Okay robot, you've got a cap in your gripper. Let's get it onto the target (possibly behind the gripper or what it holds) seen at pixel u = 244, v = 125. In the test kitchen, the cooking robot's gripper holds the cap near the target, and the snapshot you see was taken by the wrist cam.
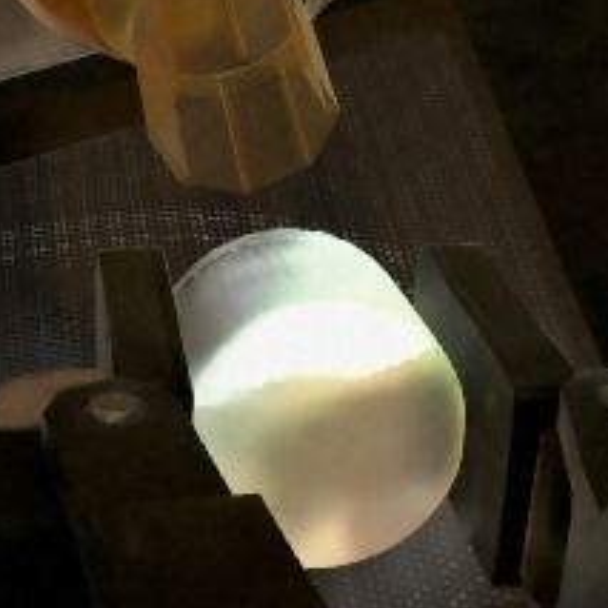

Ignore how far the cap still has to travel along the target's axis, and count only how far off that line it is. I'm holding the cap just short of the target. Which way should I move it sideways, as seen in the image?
Right.
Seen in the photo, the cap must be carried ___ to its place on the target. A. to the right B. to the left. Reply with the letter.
A
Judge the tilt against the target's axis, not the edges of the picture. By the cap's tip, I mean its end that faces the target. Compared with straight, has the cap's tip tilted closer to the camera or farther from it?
Farther from the camera.
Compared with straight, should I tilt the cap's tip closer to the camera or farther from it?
Closer to the camera.
